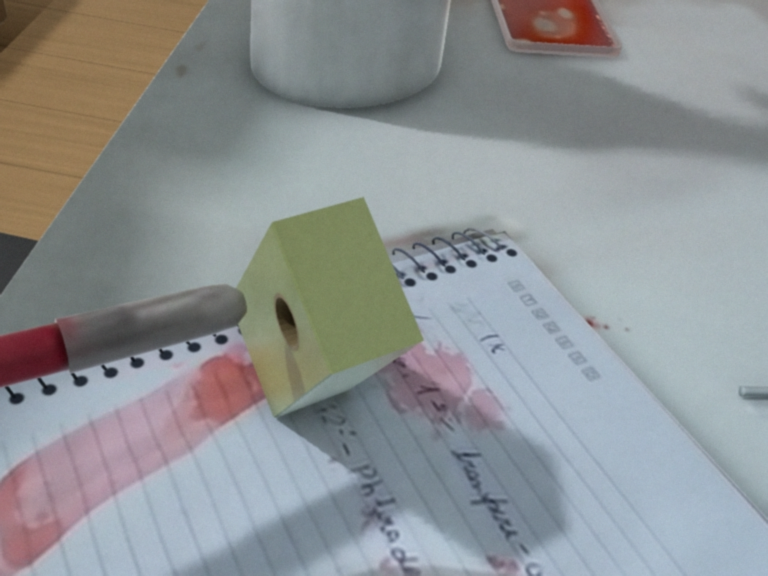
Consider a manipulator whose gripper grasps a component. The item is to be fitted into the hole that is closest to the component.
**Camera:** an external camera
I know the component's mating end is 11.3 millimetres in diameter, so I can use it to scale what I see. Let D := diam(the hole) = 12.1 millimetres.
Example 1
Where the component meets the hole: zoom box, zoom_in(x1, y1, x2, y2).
zoom_in(40, 140, 350, 450)
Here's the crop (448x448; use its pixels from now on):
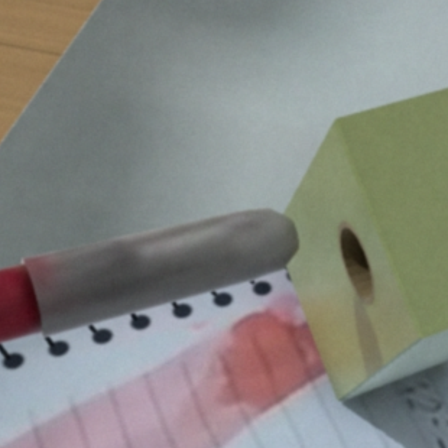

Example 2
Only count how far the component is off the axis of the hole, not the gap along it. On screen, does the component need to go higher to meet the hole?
No

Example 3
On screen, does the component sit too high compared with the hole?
Yes

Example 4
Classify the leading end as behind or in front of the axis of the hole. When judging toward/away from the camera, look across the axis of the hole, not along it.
Behind

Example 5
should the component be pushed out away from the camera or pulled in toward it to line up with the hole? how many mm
pulled in toward the camera, 1.5 mm

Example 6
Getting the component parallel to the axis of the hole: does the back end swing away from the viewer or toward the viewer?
Away

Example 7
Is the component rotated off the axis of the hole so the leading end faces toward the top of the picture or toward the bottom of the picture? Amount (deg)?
Down, 3°

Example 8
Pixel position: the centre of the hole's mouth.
(355,263)

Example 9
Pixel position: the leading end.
(295,233)

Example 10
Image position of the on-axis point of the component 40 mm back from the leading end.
(36,297)

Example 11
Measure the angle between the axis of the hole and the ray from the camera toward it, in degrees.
73°

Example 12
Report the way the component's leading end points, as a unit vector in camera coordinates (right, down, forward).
[0.86, -0.22, 0.46]

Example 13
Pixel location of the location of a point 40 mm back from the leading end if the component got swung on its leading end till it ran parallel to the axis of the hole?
(40,313)

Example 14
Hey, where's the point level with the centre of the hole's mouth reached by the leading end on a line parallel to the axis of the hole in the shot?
(338,219)

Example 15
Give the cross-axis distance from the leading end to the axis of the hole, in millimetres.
7.7 mm
